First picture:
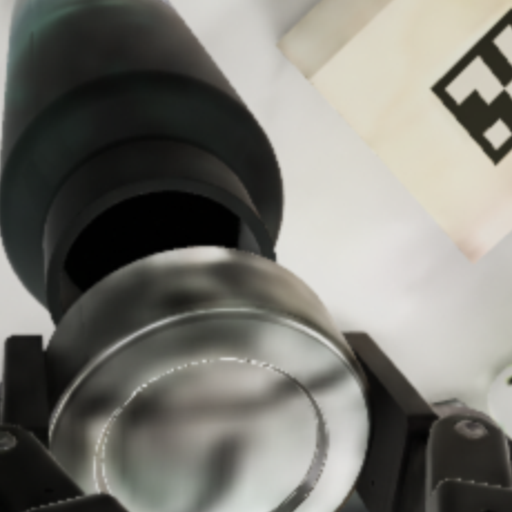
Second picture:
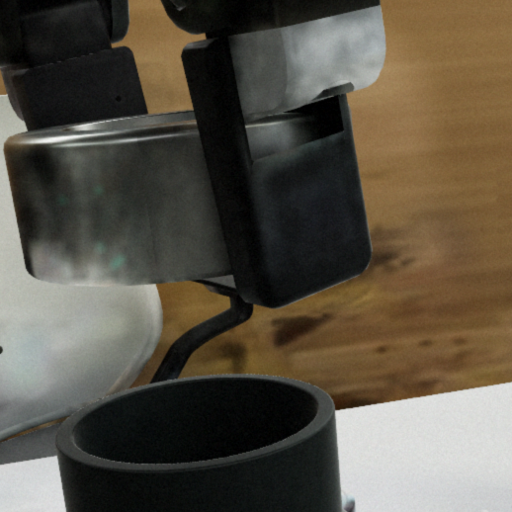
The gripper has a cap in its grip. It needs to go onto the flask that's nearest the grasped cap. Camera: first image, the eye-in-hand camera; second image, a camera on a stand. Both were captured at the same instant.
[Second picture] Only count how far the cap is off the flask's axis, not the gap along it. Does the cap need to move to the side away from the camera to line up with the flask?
No
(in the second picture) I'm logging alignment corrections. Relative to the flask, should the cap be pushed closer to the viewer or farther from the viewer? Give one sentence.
It should be pushed closer to the viewer.
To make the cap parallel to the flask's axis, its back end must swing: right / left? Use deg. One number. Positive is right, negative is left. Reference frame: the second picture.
2
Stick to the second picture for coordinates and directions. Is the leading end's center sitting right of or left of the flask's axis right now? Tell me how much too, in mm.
3.3 mm right
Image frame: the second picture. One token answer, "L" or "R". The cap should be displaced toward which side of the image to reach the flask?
L
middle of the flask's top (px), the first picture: (163, 287)
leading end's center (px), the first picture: (192, 386)
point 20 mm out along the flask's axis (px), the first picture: (177, 338)
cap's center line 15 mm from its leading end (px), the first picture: (206, 435)
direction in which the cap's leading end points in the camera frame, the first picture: [-0.07, -0.51, 0.86]
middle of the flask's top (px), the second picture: (196, 415)
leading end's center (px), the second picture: (196, 247)
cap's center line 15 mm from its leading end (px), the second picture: (184, 158)
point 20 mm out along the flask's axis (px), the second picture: (183, 304)
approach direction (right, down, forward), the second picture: [0.08, 0.95, 0.29]
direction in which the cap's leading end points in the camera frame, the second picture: [0.10, 0.95, 0.29]
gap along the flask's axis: 28.7 mm
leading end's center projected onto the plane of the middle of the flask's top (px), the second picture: (214, 405)
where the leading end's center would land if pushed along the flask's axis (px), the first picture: (170, 307)
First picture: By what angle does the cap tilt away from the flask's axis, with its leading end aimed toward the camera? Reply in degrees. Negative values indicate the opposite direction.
-1
